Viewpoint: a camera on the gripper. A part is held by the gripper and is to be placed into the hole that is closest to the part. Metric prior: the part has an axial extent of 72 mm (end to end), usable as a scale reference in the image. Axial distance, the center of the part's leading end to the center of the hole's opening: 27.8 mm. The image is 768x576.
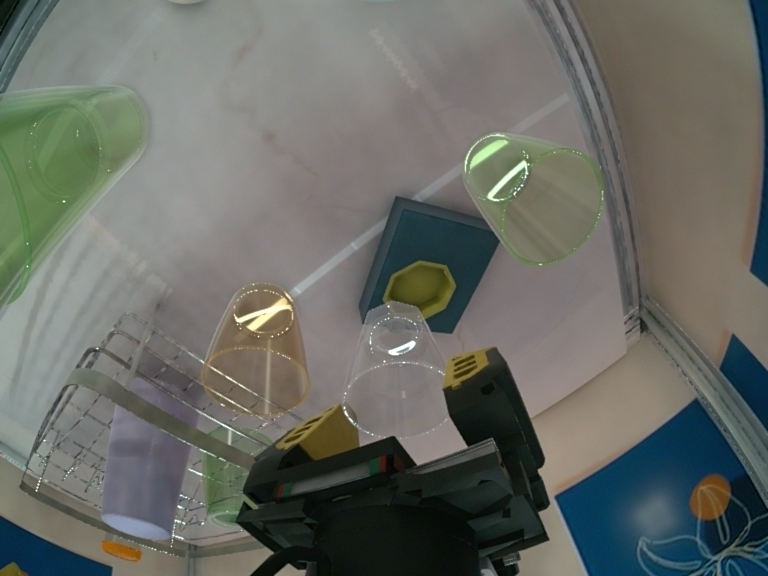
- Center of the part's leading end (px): (394, 329)
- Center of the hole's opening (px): (420, 292)
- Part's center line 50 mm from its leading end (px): (398, 377)
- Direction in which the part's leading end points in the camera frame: [-0.02, -0.47, 0.88]
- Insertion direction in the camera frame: [-0.18, -0.58, 0.80]
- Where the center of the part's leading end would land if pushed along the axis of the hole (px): (387, 304)
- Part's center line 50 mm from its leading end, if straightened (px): (411, 383)
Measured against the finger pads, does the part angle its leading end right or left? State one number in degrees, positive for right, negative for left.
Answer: 1
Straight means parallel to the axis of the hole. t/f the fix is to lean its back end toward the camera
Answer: false
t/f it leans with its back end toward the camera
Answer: true
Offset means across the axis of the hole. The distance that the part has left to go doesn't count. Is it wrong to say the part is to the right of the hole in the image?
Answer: Yes
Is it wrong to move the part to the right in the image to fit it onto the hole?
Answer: No
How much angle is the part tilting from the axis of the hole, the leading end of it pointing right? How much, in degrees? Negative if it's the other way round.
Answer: 7
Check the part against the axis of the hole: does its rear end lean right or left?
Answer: Left
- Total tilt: 13°
